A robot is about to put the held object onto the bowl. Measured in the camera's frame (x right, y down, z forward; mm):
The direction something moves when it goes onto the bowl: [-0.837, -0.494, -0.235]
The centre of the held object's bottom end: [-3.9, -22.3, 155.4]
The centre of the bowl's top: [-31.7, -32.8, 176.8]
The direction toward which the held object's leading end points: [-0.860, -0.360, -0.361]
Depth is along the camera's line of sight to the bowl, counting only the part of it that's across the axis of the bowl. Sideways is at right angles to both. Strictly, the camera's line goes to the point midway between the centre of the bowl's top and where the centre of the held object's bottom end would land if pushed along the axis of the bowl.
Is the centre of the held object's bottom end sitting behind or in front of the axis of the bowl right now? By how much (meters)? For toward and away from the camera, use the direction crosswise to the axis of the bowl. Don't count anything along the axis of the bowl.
0.0271 m in front

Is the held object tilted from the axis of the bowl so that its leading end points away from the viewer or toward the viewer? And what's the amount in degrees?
8° toward

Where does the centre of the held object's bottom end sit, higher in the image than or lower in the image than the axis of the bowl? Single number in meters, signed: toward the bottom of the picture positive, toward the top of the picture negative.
-0.0074

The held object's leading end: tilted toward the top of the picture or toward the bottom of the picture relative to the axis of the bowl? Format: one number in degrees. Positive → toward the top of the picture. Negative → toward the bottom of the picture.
-7
